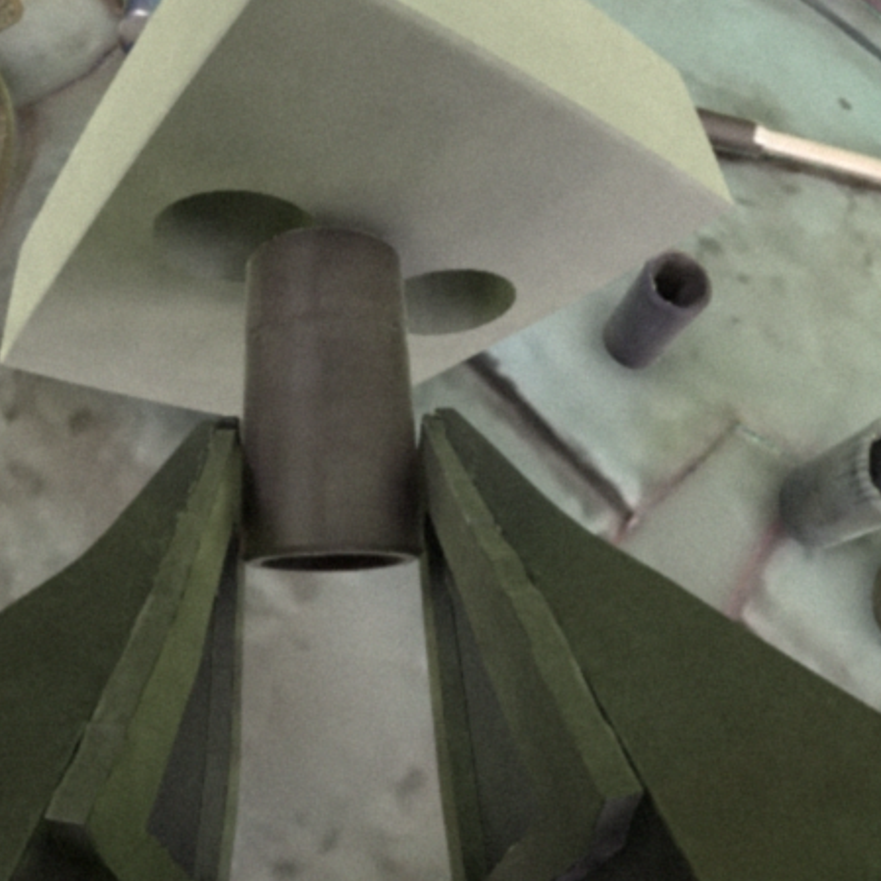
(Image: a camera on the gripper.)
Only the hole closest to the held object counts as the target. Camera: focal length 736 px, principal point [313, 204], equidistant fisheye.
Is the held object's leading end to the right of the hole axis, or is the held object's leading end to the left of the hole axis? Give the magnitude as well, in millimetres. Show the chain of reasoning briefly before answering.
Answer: Leading end at [323, 264], hole at [236, 240]
Gap along the axis ≈ 1.2 mm
Pushed straight in, it lands at [323, 256]
Its miss has a component of 87.6 px to the right
Scale that way ≈ 7.02 px/mm
Offset = 87.6 / 7.02 = 12.5 mm
Final answer: right, 12.5 mm

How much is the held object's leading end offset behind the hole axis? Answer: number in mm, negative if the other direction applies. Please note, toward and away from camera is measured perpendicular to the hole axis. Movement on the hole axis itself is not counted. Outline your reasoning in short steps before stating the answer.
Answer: Leading end at [323, 264], hole at [236, 240]
Gap along the axis ≈ 1.2 mm
Pushed straight in, it lands at [323, 256]
Its miss has a component of 15.7 px away from the viewer
Scale that way ≈ 3.66 px/mm
Offset = 15.7 / 3.66 = 4.3 mm
Final answer: +4.3

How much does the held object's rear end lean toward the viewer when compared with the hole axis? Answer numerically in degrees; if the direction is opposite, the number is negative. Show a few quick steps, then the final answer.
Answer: If it were straight, the held object would be seen about 60° from end-on
It's seen about 60° from end-on
Its rear end leans 60 - 60 = 0°
Final answer: 0

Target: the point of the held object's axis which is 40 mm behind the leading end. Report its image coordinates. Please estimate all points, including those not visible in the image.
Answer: [331, 544]

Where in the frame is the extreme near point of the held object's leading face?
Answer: [328, 221]

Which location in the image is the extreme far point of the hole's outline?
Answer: [240, 282]

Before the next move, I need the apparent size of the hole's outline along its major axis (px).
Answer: 173 px

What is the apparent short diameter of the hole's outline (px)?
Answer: 92 px

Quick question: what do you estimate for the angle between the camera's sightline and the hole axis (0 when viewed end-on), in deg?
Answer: 58°

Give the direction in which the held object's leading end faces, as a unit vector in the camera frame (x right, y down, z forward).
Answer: [-0.02, -0.82, 0.58]

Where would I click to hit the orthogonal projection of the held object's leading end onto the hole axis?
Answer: [235, 248]

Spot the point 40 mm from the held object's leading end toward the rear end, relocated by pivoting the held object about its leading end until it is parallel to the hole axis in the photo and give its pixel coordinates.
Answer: [332, 544]
